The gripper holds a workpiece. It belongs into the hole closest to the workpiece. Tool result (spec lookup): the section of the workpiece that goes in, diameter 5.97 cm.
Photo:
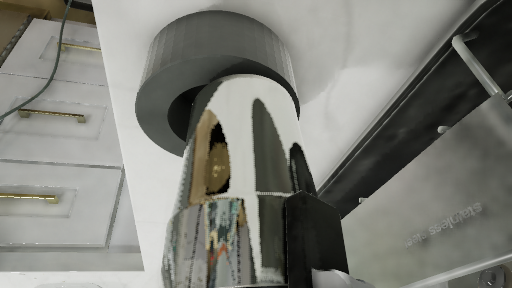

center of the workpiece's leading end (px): (243, 107)
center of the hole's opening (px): (220, 121)
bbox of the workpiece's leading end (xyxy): [195, 71, 289, 135]
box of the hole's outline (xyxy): [167, 83, 270, 150]
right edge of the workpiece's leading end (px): (289, 107)
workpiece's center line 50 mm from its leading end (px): (246, 188)
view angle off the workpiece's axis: 48°
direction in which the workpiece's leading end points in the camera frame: [-0.05, -0.82, 0.57]
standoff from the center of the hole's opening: 2.8 mm
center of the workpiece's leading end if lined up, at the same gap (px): (220, 125)
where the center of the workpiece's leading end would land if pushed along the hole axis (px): (243, 104)
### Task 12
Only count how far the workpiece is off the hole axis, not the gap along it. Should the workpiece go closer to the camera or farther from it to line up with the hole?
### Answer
Farther
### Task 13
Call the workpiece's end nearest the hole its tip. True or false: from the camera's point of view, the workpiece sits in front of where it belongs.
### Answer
True
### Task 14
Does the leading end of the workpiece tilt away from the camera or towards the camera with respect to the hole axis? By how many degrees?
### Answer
towards, 1°
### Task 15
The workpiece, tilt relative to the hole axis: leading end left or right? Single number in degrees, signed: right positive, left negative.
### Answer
0
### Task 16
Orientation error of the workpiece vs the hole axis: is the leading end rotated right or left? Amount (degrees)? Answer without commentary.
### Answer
0°
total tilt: 1°
